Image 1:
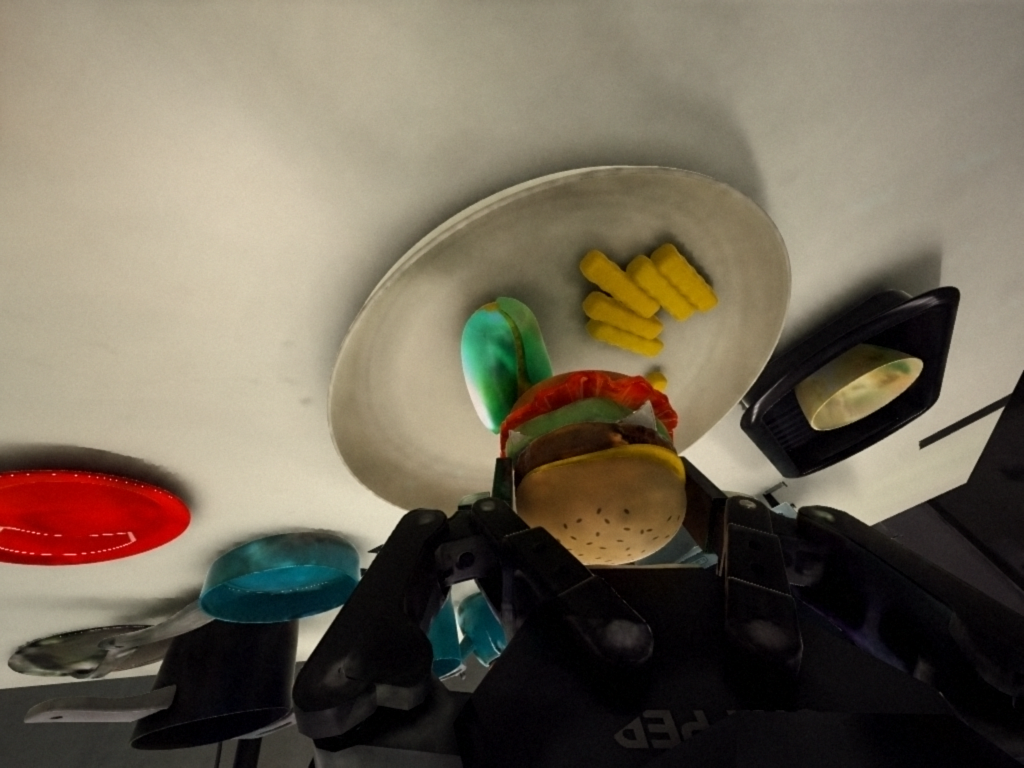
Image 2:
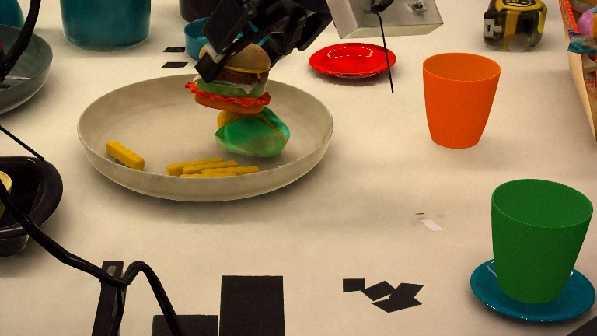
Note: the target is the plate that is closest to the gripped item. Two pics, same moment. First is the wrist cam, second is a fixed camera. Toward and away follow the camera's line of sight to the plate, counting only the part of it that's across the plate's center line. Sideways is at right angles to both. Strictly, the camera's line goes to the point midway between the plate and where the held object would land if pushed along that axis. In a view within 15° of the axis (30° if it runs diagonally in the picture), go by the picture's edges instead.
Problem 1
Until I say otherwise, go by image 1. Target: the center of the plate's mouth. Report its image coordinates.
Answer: (572, 413)
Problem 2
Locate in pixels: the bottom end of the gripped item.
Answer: (580, 416)
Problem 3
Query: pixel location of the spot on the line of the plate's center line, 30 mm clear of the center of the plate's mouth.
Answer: (594, 456)
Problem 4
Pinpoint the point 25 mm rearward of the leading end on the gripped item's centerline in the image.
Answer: (587, 463)
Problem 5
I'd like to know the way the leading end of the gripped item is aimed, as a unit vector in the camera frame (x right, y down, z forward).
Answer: [-0.01, -0.75, 0.66]
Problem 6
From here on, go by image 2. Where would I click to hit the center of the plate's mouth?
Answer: (206, 120)
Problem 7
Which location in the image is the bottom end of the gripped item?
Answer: (228, 105)
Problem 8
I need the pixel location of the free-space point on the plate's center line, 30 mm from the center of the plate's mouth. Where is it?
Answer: (206, 92)
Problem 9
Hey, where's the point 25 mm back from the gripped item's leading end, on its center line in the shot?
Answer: (232, 79)
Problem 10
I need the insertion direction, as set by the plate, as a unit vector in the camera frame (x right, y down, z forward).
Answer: [-0.02, 0.90, 0.44]
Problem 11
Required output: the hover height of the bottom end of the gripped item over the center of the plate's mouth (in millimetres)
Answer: 20.7
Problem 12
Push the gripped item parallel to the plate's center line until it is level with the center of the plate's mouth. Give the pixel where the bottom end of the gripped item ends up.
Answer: (228, 125)
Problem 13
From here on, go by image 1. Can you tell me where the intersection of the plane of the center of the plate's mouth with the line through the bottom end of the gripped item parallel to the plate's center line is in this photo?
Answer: (565, 386)
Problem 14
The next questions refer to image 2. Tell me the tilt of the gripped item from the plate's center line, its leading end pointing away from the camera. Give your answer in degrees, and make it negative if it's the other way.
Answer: -12
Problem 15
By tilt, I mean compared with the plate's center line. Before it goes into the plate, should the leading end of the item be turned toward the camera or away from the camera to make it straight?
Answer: away
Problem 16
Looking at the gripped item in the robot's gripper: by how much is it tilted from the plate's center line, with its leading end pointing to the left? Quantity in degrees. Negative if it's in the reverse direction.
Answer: 8
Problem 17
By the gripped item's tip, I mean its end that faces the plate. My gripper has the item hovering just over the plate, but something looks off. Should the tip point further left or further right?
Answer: Further right.
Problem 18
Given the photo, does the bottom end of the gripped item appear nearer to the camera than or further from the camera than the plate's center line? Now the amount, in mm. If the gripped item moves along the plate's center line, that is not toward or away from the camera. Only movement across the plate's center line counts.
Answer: 11.4 mm nearer
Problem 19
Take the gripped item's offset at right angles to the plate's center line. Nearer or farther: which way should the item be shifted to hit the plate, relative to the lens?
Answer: Farther
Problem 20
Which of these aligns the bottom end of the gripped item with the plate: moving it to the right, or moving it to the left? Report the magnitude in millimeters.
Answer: 21.5 mm left
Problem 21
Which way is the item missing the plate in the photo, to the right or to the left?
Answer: It's missing it to the right.
